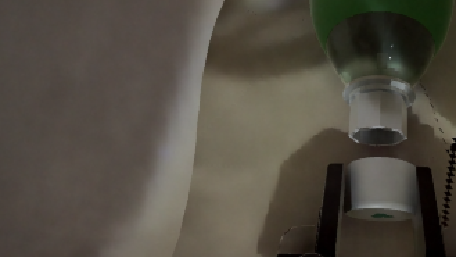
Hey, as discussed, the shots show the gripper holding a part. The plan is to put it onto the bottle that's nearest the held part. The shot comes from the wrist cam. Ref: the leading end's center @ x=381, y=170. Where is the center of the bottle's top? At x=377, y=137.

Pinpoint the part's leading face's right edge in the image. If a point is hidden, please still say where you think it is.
x=416, y=171

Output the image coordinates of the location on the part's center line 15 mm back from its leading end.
x=380, y=205

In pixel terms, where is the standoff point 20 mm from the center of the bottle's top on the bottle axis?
x=376, y=184

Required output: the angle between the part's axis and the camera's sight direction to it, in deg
71 deg

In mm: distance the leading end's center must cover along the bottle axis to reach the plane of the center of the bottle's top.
12.9 mm

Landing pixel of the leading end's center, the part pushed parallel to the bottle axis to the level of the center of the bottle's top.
x=382, y=141

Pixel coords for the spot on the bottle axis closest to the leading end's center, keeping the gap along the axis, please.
x=376, y=167

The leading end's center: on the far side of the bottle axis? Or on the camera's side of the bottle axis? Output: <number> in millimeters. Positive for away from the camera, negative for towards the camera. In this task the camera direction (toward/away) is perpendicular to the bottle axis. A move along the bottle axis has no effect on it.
5.3

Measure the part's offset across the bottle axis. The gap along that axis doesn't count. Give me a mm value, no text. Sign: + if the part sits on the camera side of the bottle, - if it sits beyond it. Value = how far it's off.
-5.3

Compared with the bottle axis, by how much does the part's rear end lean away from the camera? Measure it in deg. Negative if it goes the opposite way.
-6

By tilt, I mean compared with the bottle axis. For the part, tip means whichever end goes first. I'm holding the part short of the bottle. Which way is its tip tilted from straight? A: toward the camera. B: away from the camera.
B
